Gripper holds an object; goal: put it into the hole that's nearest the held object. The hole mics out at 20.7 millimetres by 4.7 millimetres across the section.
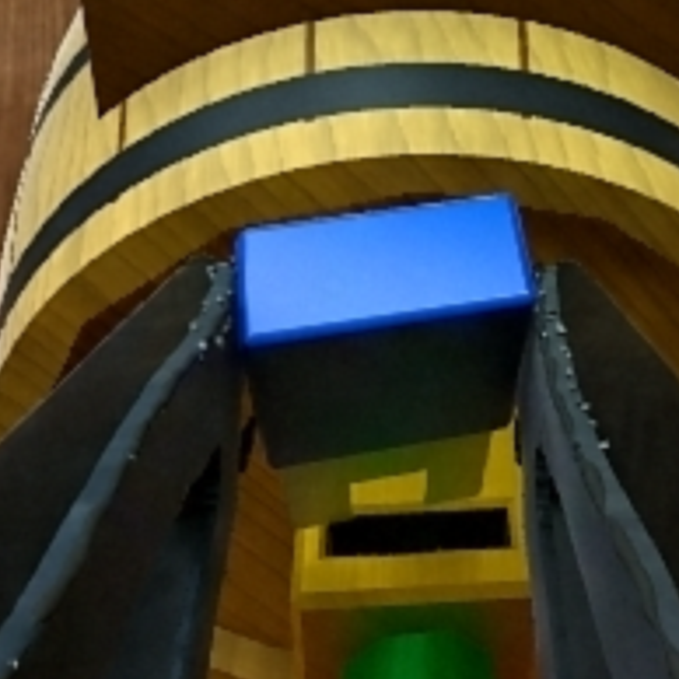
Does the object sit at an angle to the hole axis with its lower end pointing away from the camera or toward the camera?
away
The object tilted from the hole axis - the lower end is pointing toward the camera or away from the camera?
away
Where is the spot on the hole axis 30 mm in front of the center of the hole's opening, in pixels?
[420, 339]
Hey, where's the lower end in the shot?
[386, 502]
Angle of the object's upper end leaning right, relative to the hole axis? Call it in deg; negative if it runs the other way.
1
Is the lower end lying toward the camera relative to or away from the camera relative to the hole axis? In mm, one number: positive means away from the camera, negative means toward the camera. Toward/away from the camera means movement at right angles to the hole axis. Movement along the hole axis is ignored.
-4.0
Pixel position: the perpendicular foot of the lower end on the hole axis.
[419, 468]
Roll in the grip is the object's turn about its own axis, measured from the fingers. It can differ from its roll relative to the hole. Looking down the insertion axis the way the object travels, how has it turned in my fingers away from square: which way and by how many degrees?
Counterclockwise, 10 degrees
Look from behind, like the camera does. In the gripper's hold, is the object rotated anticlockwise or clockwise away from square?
It's rotated anticlockwise by 10 degrees.
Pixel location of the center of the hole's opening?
[418, 527]
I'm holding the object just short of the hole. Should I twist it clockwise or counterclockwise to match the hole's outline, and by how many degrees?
Clockwise, 7 degrees.
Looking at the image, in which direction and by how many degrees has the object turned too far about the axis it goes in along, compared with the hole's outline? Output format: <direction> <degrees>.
counterclockwise 7
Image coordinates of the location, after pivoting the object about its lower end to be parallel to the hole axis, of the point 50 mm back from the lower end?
[382, 125]
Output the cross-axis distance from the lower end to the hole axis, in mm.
5.3 mm
